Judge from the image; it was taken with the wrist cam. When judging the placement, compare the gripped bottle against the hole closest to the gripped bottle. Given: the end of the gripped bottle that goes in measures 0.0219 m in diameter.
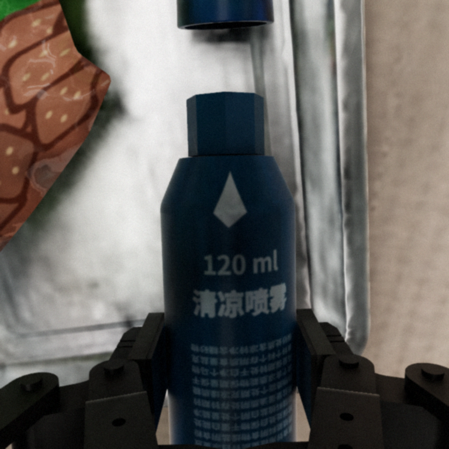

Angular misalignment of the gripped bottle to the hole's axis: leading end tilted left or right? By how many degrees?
1° right

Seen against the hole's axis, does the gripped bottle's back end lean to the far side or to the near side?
near side

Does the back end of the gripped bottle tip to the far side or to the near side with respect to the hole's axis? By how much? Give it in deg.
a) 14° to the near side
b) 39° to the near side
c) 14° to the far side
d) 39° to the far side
a

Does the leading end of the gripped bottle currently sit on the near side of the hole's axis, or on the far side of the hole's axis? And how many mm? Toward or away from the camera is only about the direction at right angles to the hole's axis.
Unclear from this view: probably between 10.0 mm to the near side and 6.0 mm to the far side. I'd look again from closer, or from another side.

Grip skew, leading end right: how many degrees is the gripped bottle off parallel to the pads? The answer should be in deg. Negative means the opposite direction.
0

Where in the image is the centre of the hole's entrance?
(225, 25)

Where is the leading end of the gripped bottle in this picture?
(224, 98)

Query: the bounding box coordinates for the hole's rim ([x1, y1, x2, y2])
[185, 21, 266, 29]

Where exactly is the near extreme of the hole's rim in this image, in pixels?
(225, 22)

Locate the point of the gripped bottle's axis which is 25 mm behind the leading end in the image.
(226, 180)

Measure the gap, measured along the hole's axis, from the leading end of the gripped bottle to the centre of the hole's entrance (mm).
20.8

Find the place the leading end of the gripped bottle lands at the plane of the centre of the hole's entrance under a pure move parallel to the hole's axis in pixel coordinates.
(221, 24)
